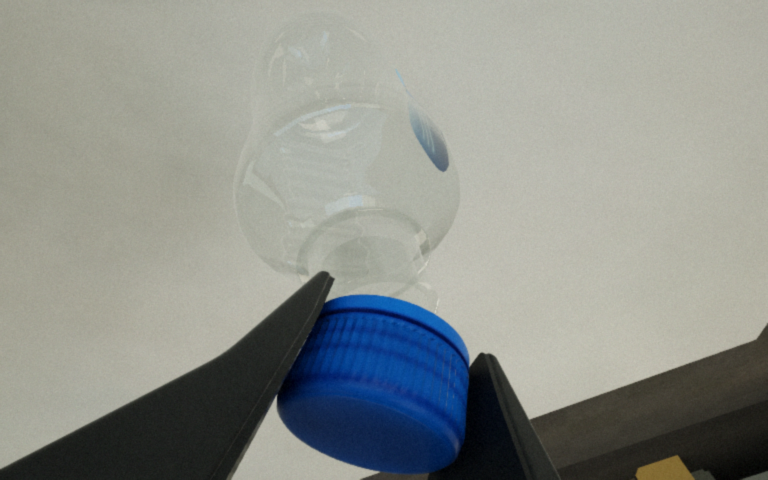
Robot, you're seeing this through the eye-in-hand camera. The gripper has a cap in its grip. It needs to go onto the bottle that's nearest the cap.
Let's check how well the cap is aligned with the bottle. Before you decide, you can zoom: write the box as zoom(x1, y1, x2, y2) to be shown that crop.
zoom(270, 240, 510, 480)
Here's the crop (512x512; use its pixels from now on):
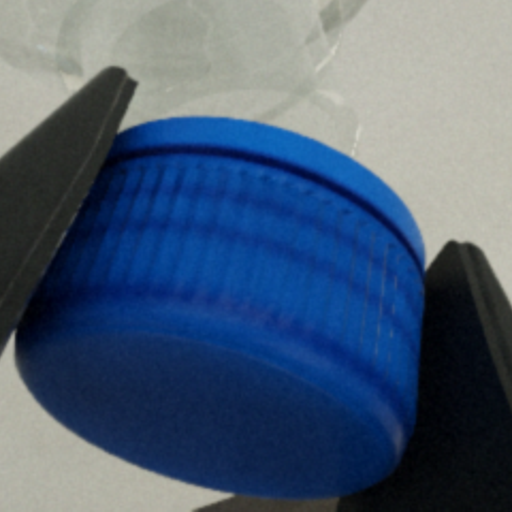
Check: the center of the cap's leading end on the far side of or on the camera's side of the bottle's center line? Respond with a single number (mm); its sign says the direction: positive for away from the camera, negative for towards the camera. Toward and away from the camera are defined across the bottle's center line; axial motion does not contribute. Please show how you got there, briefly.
Leading end at [245, 233], bottle at [230, 167]
Gap along the axis ≈ 7.7 mm
Pushed straight on, it lands at [229, 165]
Its miss has a component of 2.6 px towards the camera
Scale that way ≈ 6.0 px/mm
Offset = 2.6 / 6.0 = 0.4 mm
=> -0.4
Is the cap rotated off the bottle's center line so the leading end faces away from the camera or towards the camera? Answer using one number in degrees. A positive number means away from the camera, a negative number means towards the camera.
+4
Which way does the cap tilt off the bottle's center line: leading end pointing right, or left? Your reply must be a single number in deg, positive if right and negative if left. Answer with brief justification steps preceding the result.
Leading end at [245, 233]
10 mm back along its center line: [219, 339]
If it were straight, that would be at [269, 341]
The difference has a component of 48.0 px left
At about 12.32 px/mm, that's 48.0 / 12.32 = 3.9 mm
Its rear end leans asin(3.9 / 10) = 23° that way, so its leading end points right
=> +23
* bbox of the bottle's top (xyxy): [91, 73, 359, 242]
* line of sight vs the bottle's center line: 55 deg
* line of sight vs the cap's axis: 58 deg
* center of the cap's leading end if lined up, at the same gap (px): [245, 236]
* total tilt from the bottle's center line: 23 deg
